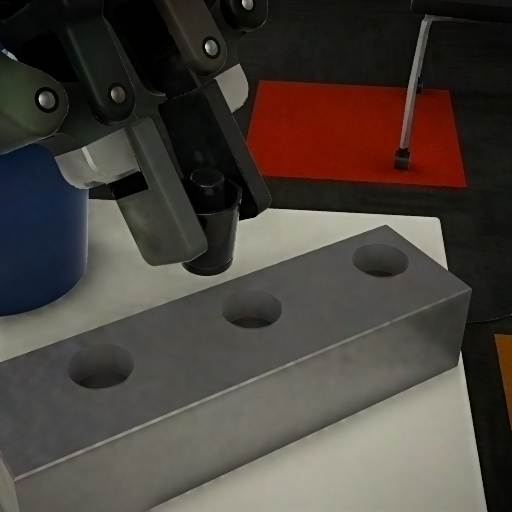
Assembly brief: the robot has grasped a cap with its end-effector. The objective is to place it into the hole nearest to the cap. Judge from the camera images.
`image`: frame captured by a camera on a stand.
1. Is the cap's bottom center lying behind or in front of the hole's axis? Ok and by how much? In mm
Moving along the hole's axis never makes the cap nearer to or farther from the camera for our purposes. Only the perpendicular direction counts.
In front, 2.0 mm

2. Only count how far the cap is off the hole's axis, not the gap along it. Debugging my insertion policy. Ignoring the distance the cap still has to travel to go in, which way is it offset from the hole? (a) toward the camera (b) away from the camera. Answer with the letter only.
a

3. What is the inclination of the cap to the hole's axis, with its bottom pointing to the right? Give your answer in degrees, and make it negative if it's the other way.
-1.4

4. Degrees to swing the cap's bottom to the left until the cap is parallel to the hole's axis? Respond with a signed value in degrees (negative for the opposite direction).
-1.4

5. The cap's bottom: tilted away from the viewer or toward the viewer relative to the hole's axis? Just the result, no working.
Away

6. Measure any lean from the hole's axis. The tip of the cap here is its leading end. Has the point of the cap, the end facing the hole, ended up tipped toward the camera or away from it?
Away from it
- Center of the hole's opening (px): x=251, y=308
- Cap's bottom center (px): x=206, y=259
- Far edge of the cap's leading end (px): x=206, y=242
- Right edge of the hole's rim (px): x=282, y=308
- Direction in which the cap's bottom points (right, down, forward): [-0.04, 0.76, 0.64]
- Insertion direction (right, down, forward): [-0.01, 0.82, 0.58]
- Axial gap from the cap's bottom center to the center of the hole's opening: 19.2 mm
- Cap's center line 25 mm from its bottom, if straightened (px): x=204, y=181
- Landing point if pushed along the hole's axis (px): x=207, y=313
